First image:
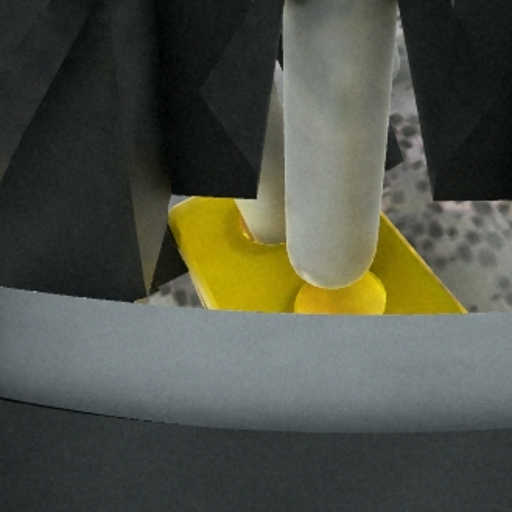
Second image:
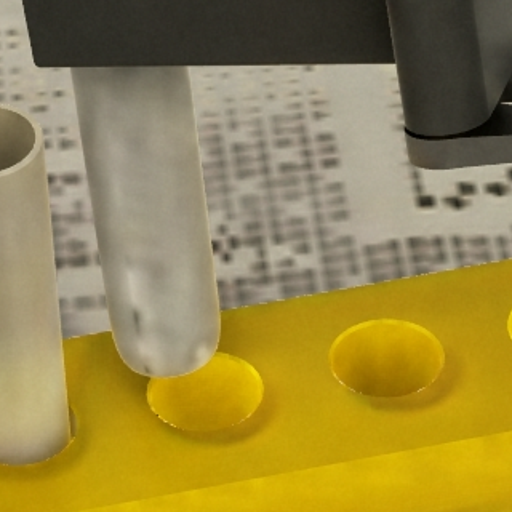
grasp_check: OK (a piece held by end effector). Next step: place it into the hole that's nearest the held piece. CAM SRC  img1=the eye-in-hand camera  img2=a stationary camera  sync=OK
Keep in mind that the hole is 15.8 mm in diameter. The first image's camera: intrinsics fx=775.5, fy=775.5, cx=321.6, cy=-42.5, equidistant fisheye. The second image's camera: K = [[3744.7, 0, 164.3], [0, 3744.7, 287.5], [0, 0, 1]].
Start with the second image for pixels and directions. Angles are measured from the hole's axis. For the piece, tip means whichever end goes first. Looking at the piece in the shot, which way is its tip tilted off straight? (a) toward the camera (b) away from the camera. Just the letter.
a

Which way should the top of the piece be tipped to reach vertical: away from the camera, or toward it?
toward

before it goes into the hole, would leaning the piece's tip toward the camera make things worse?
yes

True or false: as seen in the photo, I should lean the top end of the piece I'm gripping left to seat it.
False

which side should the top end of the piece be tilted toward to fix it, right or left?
right

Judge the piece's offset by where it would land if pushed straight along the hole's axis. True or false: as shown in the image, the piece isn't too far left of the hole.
False

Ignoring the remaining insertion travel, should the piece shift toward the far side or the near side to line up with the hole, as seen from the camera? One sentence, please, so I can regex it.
It should shift toward the near side.

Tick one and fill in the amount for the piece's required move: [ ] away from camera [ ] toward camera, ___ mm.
Toward camera, 0.9 mm

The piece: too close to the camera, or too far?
Too far
